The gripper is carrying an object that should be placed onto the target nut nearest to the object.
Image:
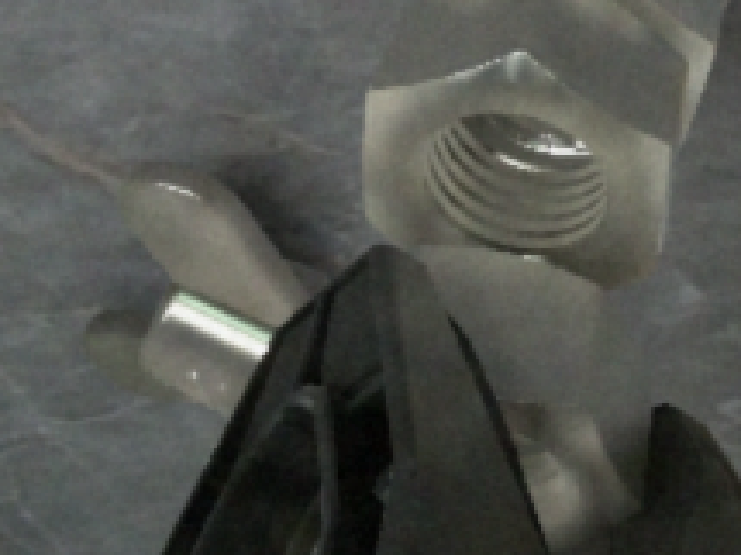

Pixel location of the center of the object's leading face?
(488, 334)

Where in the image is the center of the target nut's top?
(510, 197)

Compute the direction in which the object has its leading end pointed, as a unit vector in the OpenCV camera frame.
[0.19, -0.70, 0.69]

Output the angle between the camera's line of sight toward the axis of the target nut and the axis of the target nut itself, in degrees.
44 deg

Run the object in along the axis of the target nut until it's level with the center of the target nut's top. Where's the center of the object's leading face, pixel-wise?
(498, 300)

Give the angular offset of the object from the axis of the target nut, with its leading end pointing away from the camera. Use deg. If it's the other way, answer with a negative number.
-9

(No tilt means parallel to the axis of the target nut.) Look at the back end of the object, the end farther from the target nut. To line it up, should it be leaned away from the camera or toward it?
Toward it

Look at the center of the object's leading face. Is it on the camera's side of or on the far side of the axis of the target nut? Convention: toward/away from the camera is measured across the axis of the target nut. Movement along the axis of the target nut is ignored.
Far side

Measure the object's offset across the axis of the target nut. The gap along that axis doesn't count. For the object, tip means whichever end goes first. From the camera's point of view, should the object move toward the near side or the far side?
Toward the near side.

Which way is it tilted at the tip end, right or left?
left

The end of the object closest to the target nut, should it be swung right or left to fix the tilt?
It should be swung right.

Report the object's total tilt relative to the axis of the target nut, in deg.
10 deg
